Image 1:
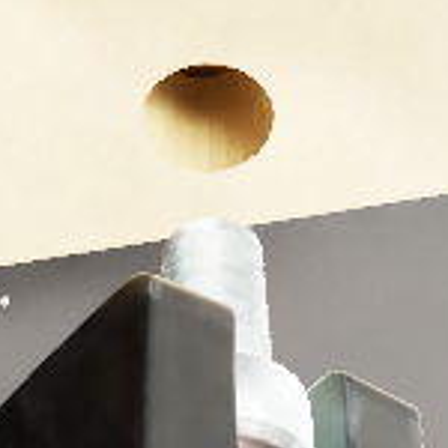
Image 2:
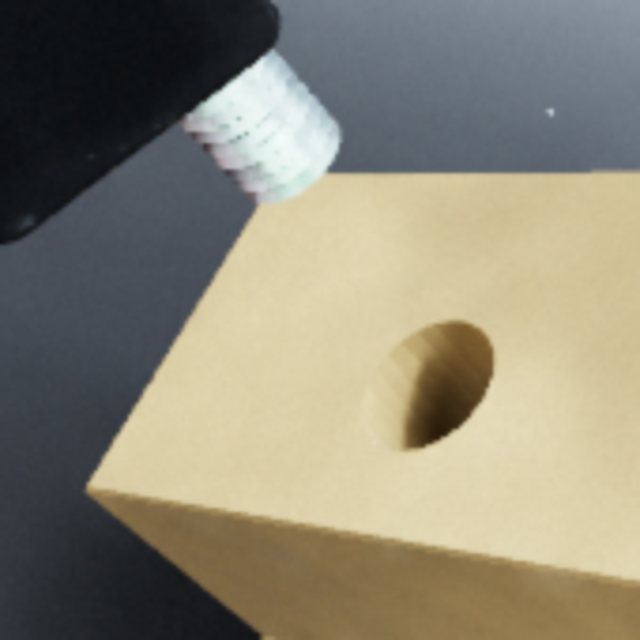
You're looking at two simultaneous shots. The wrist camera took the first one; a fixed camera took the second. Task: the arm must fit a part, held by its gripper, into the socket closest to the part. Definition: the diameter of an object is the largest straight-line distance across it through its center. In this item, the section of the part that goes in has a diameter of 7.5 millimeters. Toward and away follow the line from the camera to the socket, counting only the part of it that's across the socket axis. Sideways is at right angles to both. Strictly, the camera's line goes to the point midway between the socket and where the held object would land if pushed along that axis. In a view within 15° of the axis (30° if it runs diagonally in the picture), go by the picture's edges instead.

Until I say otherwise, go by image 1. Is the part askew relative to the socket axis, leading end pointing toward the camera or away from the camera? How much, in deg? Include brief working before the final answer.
If it were straight, the part would be seen about 40° from end-on
It's seen about 42° from end-on
Its tail end leans 42 - 40 = 2° away from the camera, so its leading end points toward the camera
Answer: Toward, 2°

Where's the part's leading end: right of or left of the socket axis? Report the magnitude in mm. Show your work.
Leading end at [212, 256], socket at [207, 119]
Gap along the axis ≈ 21.9 mm
Pushed straight in, it lands at [203, 85]
Its miss has a component of 2.2 px left
Scale that way ≈ 12.09 px/mm
Offset = 2.2 / 12.09 = 0.2 mm
Answer: Left, 0.2 mm

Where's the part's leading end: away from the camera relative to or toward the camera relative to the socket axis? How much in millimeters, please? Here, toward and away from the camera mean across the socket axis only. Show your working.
Image 1: leading end at [212, 256], socket at [207, 119]
Image 2: leading end at [291, 158], socket at [427, 384]
Let g be the gap along the axis, d the offset away from image 1's camera, and s the offset to the right in image 1
s ≈ -0.2 mm
In image 1 it looks 10.3 mm out along the axis: 0.6 g + 0.8 d = 10.3
In image 2 it looks 17.2 mm out along the axis: 0.74 g - 0.26 d - 0.62 s = 17.2
Solving: g = 21.8 mm, d = -3.5 mm
Answer: Toward, 3.5 mm
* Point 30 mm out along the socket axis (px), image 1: [219, 362]
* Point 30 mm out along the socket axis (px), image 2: [191, 118]
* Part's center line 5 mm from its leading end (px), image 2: [248, 110]
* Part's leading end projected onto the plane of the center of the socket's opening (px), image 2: [449, 344]
